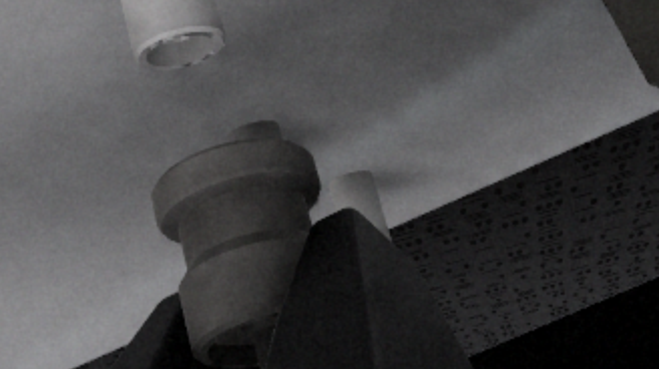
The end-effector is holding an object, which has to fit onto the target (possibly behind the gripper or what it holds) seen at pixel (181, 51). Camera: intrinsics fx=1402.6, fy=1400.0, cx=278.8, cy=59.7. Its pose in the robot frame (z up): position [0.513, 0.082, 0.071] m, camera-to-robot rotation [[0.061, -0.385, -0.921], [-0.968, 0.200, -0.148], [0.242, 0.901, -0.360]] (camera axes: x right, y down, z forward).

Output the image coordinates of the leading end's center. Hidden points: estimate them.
(232, 176)
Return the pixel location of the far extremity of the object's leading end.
(239, 208)
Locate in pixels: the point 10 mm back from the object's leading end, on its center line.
(258, 282)
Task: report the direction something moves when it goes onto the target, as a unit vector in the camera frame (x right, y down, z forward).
[-0.24, -0.90, 0.36]
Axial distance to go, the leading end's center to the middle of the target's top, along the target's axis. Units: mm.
11.4 mm
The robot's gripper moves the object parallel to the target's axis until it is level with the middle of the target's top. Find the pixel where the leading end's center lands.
(203, 58)
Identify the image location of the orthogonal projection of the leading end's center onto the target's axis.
(210, 171)
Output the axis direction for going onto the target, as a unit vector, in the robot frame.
[0.00, 0.00, -1.00]
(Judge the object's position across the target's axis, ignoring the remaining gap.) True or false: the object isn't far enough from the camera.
False
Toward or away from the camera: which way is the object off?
Away from the camera
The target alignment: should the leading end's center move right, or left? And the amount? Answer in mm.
Left, 1.7 mm
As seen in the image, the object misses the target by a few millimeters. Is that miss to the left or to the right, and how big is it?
To the right, 1.7 mm
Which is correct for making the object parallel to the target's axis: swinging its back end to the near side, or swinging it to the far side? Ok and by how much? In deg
Far side, 8 degrees
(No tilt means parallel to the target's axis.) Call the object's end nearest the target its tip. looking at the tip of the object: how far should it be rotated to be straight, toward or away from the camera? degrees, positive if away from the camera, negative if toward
-8°
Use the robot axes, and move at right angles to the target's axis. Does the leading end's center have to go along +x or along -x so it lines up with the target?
+x
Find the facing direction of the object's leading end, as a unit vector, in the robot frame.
[-0.13, -0.01, -0.99]
